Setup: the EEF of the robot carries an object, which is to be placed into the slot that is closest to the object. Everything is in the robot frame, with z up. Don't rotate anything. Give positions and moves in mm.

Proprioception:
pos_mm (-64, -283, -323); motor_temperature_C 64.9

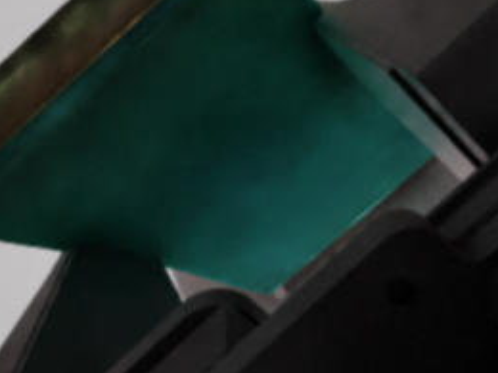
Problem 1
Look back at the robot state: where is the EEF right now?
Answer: (-64, -283, -323)
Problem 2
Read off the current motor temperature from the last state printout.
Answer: 64.9 C
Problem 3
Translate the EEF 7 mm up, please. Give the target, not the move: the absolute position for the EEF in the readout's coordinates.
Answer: (-64, -283, -316)
